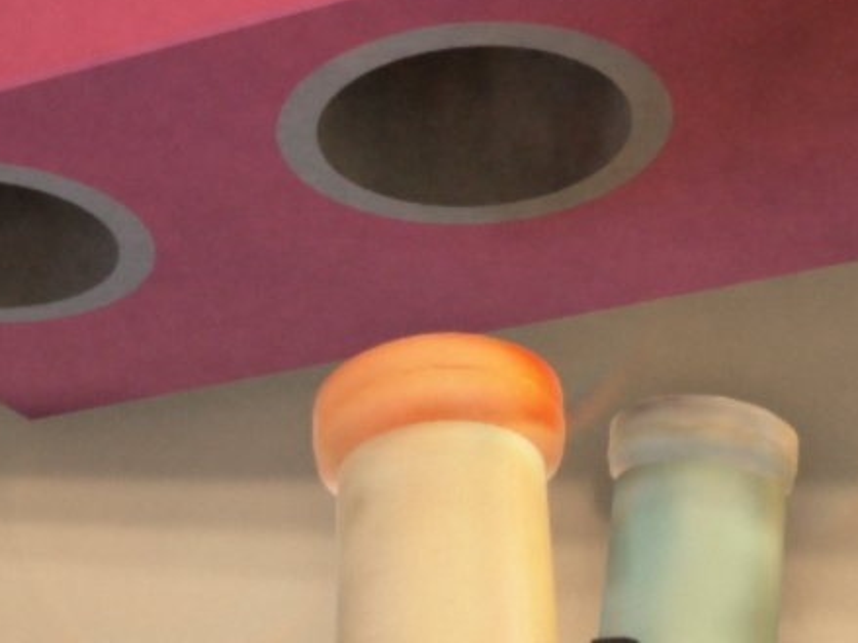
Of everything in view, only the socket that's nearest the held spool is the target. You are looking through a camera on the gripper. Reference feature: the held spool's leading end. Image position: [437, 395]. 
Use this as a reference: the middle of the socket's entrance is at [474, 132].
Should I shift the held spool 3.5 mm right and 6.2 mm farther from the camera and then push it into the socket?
Not yet. That move goes the wrong way. Tilt the held spool's tail end 11.6° farther from the camera, pivoting on its leading end. Move the held spool 3.5 mm right and 6.2 mm closer to the camera. Then guide it straight in.
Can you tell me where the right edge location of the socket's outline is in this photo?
[633, 126]
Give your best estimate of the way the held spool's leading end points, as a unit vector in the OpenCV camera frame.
[-0.03, -0.72, 0.69]
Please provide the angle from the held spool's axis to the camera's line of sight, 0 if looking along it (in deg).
56.3°
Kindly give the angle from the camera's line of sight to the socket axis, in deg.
59.3°
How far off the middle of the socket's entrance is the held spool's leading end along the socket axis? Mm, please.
18.8 mm
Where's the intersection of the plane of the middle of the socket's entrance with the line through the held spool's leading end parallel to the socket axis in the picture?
[431, 173]
